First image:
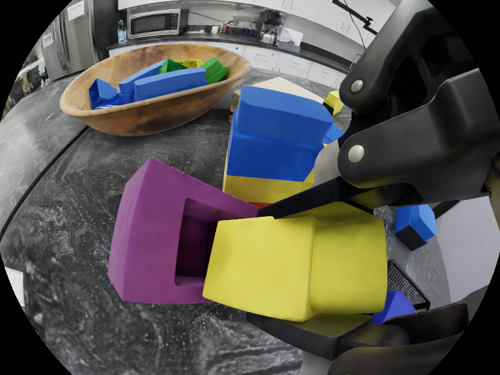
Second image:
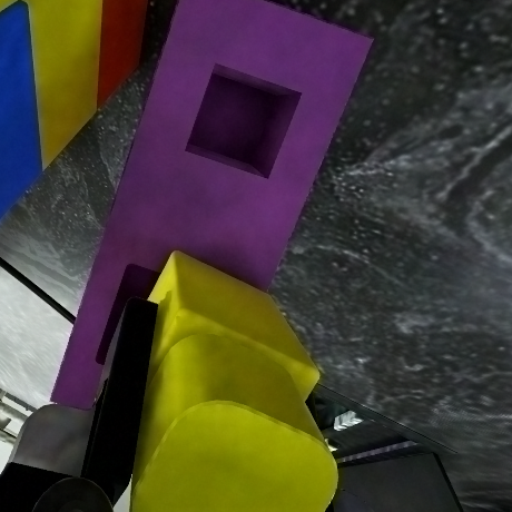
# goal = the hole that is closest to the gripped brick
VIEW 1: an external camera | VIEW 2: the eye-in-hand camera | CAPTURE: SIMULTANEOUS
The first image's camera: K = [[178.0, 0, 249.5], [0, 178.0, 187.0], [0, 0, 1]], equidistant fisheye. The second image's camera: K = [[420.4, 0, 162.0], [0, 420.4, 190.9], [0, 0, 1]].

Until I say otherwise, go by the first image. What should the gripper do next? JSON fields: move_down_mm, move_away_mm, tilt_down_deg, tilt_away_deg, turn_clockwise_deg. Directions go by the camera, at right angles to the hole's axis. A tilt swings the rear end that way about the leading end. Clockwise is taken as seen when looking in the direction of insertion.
{"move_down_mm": -7.4, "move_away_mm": -9.0, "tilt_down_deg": -1, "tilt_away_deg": -3, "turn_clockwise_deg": -8}
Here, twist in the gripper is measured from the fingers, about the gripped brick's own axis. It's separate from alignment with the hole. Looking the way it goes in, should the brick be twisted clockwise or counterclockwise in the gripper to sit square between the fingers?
It should be twisted counterclockwise in the gripper.
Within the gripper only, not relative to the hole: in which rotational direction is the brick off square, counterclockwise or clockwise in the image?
Clockwise
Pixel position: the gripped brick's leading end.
(235, 265)
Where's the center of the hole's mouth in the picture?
(214, 247)
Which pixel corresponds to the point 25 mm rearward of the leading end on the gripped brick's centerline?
(288, 269)
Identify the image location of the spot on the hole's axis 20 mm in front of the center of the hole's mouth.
(250, 247)
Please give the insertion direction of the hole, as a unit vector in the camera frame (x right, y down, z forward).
[-0.78, 0.22, 0.59]
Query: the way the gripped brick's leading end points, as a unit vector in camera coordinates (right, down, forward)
[-0.81, 0.18, 0.56]
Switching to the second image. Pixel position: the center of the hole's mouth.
(164, 331)
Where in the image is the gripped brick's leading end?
(198, 319)
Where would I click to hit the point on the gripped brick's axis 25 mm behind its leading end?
(208, 370)
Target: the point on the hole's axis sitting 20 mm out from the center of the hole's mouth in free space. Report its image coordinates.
(162, 372)
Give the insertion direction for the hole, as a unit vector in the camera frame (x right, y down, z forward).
[0.03, -0.20, 0.98]
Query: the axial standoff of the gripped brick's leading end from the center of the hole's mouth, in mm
4.7
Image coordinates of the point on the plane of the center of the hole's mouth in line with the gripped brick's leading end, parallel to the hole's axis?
(197, 311)
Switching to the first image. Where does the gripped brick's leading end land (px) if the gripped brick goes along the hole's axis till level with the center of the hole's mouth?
(228, 264)
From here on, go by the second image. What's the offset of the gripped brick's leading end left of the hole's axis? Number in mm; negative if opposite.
-9.9
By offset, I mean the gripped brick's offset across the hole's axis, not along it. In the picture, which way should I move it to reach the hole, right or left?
left
